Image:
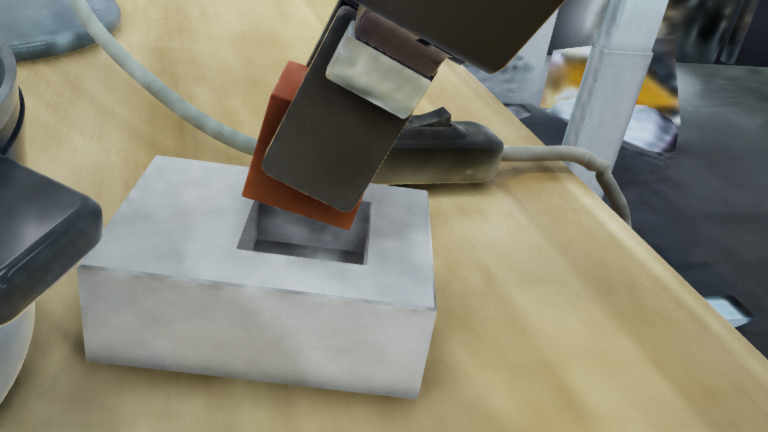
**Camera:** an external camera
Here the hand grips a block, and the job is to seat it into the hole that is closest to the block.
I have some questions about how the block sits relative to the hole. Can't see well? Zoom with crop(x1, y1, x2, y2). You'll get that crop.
crop(190, 100, 460, 370)
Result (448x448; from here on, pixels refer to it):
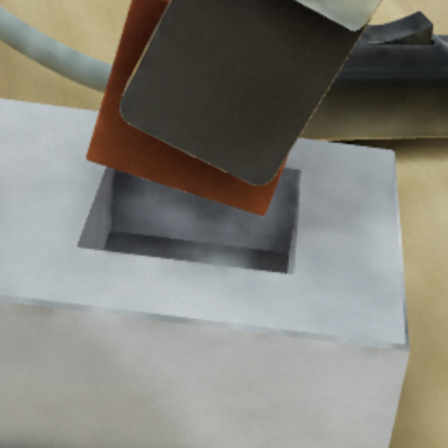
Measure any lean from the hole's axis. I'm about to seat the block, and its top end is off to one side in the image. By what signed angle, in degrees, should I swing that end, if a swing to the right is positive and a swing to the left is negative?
-12°
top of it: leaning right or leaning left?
right
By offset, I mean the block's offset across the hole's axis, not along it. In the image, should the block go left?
No
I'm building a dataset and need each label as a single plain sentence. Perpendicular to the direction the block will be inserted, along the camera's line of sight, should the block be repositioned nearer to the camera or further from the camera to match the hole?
It should be repositioned nearer to the camera.
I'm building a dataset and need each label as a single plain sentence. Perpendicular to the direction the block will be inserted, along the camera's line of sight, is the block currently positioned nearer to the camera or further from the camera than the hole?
It is positioned further from the camera.
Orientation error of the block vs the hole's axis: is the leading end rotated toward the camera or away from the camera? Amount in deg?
toward, 1°
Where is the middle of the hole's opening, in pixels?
[197, 205]
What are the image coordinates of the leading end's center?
[187, 148]
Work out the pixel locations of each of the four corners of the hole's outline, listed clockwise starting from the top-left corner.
[114, 145], [301, 169], [294, 274], [76, 247]
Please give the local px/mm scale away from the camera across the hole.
3.7
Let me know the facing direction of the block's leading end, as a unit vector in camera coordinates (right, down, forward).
[-0.34, 0.83, 0.45]
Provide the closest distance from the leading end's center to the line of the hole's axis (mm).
8.4 mm
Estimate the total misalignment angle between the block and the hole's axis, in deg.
12°
